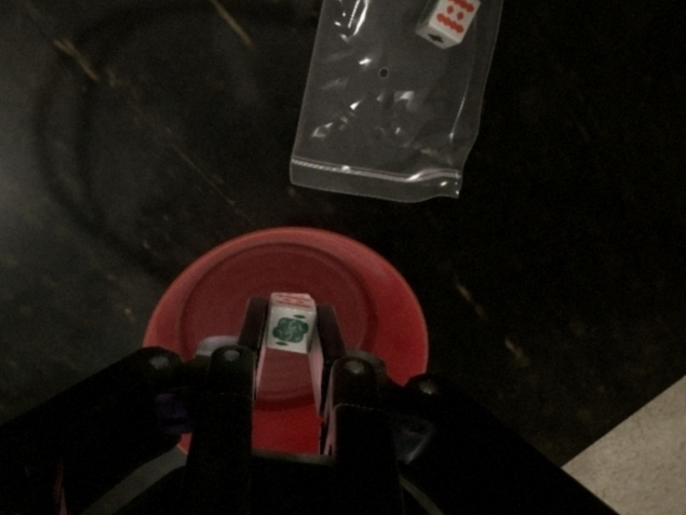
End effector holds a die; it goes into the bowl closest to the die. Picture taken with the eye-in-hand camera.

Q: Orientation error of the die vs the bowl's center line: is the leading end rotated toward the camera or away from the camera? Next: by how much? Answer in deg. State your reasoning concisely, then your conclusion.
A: Leading end at (290, 315)
10 mm back along its center line: (290, 323)
If it were straight, that would be at (294, 326)
The difference has a component of 3.3 px toward the camera
At about 2.55 px/mm, that's 3.3 / 2.55 = 1.3 mm
Its rear end leans asin(1.3 / 10) = 7° that way, so its leading end points away from the camera
Answer: Away, 7 degrees
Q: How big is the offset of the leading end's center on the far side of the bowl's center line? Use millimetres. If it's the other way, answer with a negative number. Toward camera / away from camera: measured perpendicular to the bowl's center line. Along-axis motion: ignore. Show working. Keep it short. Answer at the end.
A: Leading end at (290, 315), bowl at (288, 370)
Gap along the axis ≈ 7.8 mm
Pushed straight in, it lands at (287, 307)
Its miss has a component of 61.3 px toward the camera
Scale that way ≈ 2.21 px/mm
Offset = 61.3 / 2.21 = 27.7 mm
Answer: -27.7
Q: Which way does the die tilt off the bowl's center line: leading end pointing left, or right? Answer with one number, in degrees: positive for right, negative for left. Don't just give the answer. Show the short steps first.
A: Leading end at (290, 315)
10 mm back along its center line: (290, 323)
If it were straight, that would be at (294, 326)
The difference has a component of 2.8 px left
At about 2.84 px/mm, that's 2.8 / 2.84 = 1.0 mm
Its rear end leans asin(1.0 / 10) = 6° that way, so its leading end points right
Answer: 6
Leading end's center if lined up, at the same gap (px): (291, 380)
